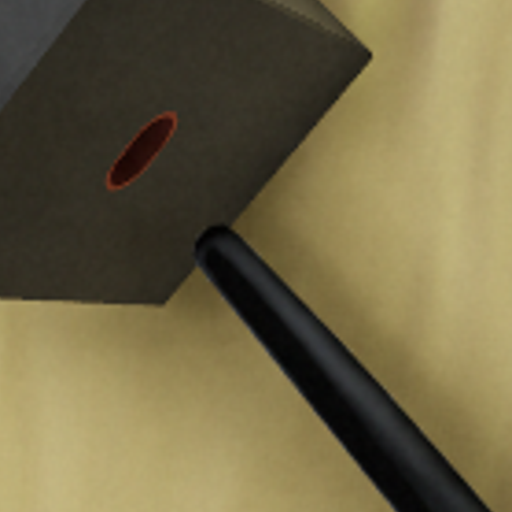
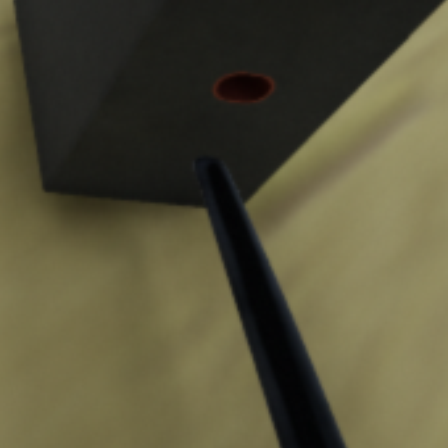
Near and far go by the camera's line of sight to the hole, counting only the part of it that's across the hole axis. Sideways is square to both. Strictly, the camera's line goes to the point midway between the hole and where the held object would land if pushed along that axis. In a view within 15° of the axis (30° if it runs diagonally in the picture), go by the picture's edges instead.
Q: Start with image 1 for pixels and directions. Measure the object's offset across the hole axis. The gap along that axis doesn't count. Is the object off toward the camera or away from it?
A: away
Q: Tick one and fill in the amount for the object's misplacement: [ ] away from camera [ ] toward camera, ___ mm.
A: Away from camera, 7.8 mm
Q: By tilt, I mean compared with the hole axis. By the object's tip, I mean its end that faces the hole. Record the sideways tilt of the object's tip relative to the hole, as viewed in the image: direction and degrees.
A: Right, 3°
